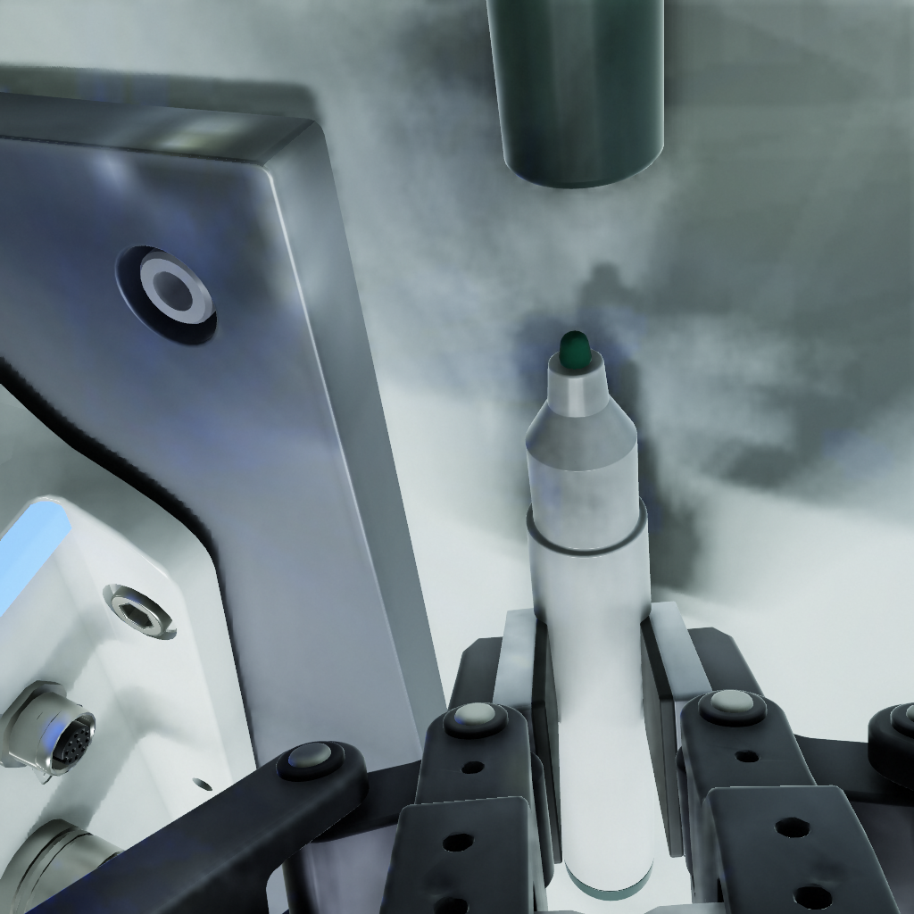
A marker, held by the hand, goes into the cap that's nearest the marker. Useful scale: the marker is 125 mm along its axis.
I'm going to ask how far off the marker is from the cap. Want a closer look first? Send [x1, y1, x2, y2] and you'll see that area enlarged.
[260, 10, 760, 510]
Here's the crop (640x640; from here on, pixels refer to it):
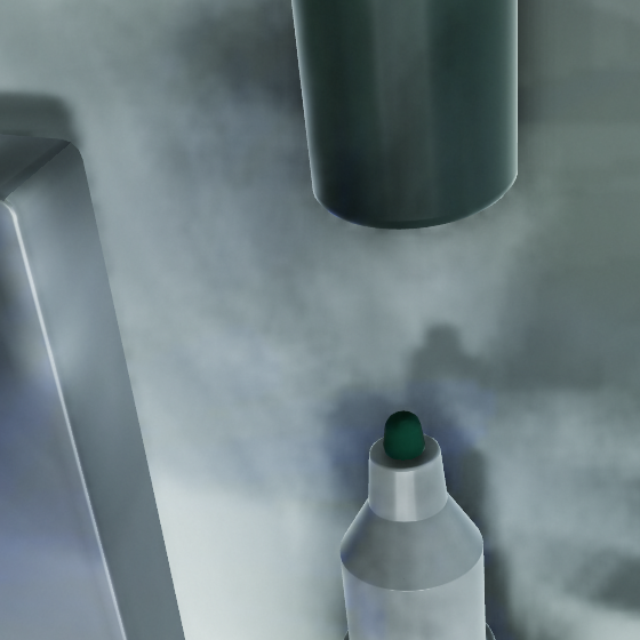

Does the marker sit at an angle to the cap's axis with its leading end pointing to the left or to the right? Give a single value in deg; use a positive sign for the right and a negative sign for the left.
0

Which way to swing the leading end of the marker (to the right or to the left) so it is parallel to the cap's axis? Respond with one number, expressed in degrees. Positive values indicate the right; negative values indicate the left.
0

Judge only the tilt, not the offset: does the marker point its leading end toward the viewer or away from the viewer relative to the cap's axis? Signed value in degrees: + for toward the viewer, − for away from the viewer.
-5

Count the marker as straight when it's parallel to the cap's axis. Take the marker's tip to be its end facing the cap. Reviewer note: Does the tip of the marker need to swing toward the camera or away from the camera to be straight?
The tip needs to swing 5° toward the camera.

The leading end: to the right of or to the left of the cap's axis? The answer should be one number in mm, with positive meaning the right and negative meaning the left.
-2

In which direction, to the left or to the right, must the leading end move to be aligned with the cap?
right

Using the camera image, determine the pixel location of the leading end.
(402, 414)

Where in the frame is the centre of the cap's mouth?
(414, 181)

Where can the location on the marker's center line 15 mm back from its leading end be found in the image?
(410, 537)

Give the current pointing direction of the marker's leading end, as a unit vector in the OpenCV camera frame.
[-0.13, -0.78, -0.61]

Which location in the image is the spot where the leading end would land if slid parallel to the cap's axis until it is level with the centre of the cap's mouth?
(385, 183)
